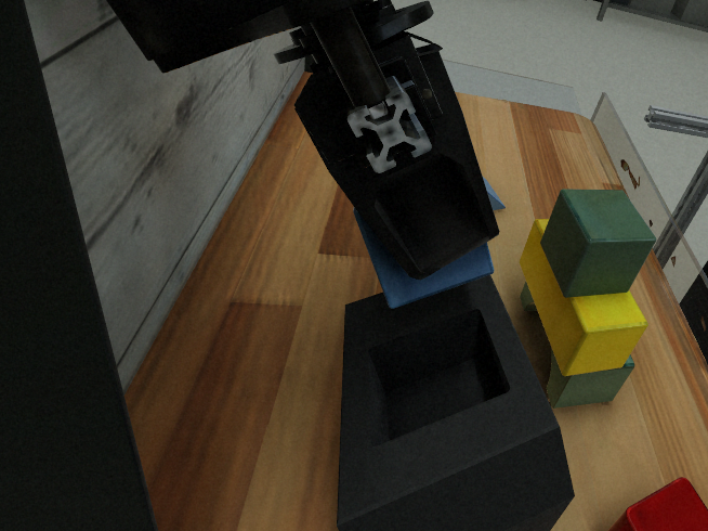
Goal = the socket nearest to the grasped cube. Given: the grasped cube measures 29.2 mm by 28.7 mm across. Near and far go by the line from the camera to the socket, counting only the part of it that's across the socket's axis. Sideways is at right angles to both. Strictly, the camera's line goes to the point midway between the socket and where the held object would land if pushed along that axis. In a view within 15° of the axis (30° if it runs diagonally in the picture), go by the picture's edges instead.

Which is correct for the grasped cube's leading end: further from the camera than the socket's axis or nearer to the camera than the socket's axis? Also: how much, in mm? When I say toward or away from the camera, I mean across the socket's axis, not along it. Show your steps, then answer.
Leading end at x=437, y=265, socket at x=433, y=367
Gap along the axis ≈ 19.2 mm
Pushed straight in, it lands at x=452, y=317
Its miss has a component of 39.6 px further from the camera
Scale that way ≈ 2.31 px/mm
Offset = 39.6 / 2.31 = 17.1 mm
Answer: further, 17.1 mm
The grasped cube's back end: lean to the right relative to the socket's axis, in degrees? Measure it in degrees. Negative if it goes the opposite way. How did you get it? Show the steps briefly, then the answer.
Leading end at x=437, y=265
10 mm back along its center line: x=428, y=236
If it were straight, that would be at x=428, y=236
The difference has a component of 0.3 px to the left
At about 3.65 px/mm, that's 0.3 / 3.65 = 0.1 mm
Its back end leans asin(0.1 / 10) = 1° that way, so its leading end points to the right
Answer: -1
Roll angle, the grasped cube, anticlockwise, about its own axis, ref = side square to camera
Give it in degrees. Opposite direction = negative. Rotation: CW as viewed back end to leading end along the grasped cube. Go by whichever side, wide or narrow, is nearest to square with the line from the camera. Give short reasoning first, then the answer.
Across its leading end, its midline runs from x=387, y=282 to x=484, y=249
Square to the camera, that would run from x=387, y=283 to x=484, y=249
So it's rolled about 1° clockwise
Answer: -1
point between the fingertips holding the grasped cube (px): x=444, y=220
